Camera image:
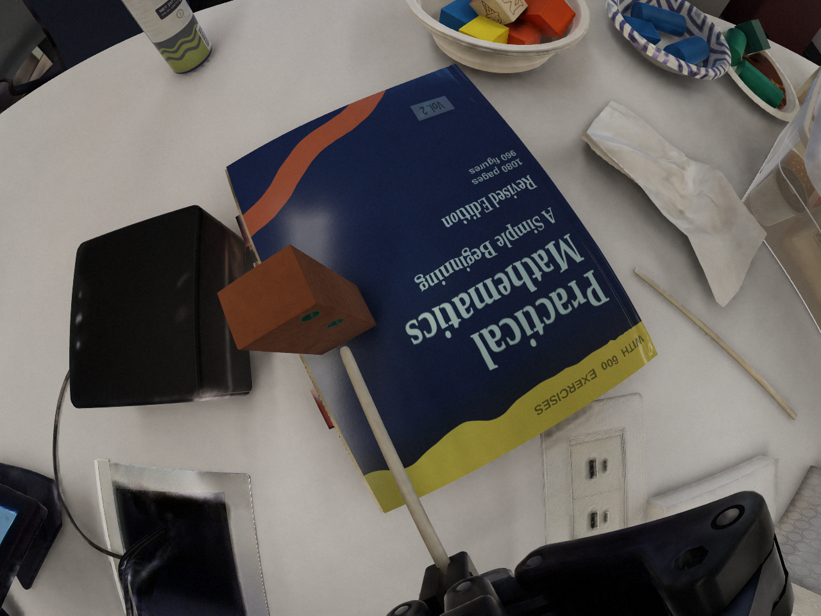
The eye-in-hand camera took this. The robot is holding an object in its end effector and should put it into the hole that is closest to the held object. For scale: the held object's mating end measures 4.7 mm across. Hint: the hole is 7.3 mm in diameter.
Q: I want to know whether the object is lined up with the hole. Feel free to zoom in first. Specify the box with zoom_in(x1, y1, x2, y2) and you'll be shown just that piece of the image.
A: zoom_in(280, 300, 390, 410)
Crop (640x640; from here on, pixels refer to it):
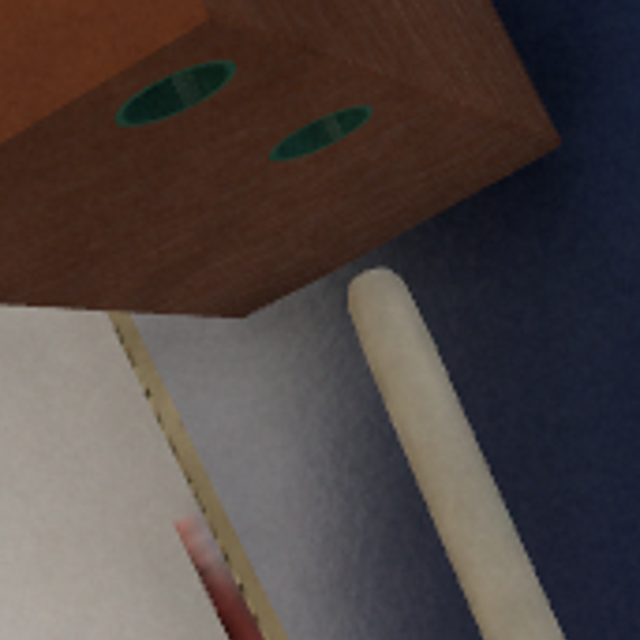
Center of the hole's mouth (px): (321, 133)
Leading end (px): (370, 281)
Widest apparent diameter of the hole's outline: 101 px
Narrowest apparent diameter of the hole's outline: 25 px
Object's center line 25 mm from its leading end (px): (504, 595)
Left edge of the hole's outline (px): (275, 155)
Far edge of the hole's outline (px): (326, 145)
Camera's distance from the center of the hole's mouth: 16.8 cm
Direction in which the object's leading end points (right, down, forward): [-0.42, -0.76, 0.49]
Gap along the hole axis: 12.3 mm
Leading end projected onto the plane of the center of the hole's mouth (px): (296, 126)

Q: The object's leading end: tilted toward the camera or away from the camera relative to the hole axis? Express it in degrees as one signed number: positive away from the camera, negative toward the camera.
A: 17.9

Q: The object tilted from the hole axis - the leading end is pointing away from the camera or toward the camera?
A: Away

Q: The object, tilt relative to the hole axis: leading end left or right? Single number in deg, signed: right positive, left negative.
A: 2.8

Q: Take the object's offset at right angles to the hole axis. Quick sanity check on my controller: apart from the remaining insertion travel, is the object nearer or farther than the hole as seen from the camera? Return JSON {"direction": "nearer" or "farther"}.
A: {"direction": "nearer"}

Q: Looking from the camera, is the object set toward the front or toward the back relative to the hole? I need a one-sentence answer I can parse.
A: It is set toward the front.
